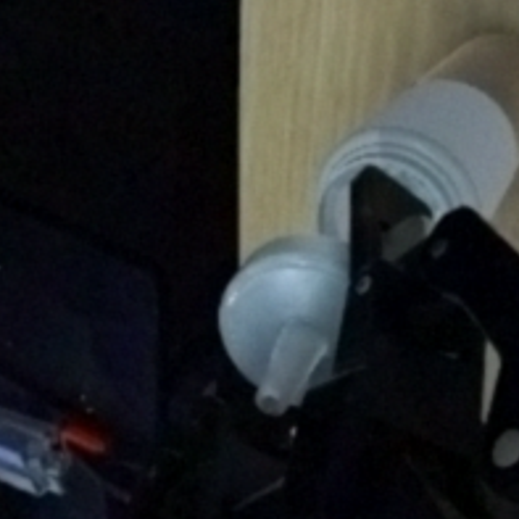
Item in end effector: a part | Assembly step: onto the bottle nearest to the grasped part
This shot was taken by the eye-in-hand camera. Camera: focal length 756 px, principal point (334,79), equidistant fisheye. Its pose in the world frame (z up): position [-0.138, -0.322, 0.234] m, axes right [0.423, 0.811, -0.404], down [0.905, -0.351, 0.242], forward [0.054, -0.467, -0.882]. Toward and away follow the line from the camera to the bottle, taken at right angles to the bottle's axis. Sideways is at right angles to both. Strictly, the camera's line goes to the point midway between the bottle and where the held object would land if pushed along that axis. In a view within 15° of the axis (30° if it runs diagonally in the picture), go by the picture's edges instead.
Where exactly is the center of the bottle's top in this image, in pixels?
(376,233)
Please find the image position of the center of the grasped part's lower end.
(318,313)
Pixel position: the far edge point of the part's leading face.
(273,365)
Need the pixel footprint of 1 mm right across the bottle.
3.9
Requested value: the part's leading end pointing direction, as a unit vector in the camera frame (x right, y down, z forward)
[0.25, -0.24, 0.94]
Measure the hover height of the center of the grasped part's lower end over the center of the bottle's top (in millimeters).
35
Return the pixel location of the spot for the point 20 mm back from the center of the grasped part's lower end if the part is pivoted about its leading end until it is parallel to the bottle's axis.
(276,361)
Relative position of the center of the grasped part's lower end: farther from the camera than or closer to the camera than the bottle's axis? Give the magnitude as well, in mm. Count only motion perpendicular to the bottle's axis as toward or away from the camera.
3 mm farther
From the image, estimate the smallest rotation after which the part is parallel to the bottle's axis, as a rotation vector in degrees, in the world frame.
[9, -3, 0]
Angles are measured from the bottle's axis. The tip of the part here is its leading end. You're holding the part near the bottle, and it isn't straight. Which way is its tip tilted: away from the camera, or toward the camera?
away
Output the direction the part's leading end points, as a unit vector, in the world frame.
[-0.06, -0.16, -0.99]
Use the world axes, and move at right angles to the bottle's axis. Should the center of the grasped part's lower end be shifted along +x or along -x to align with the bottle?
-x
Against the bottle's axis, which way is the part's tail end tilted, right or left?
Right
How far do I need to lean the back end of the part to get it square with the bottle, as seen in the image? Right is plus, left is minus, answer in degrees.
-7°
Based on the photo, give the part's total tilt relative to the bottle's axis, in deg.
10
